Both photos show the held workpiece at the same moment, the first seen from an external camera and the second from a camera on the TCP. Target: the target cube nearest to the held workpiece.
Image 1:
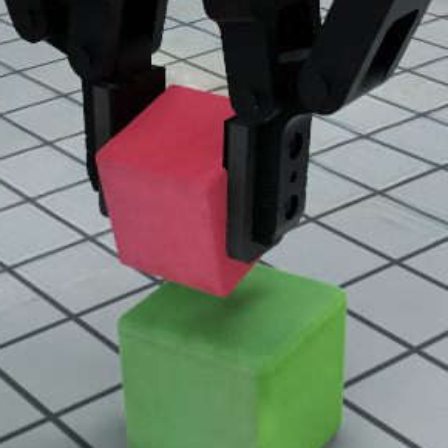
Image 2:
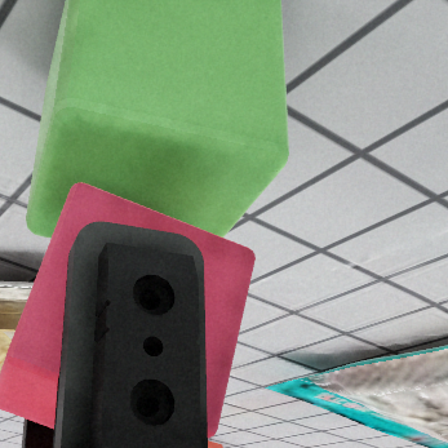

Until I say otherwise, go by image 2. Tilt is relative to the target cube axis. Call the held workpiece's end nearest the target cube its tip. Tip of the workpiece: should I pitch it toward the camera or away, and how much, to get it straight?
Toward, 2°
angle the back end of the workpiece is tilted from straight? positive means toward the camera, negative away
+2°
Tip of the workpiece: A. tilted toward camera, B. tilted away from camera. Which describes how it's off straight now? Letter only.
B
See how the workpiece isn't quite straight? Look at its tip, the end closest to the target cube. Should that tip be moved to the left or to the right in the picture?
Left
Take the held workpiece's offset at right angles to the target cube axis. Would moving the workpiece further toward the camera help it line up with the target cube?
No
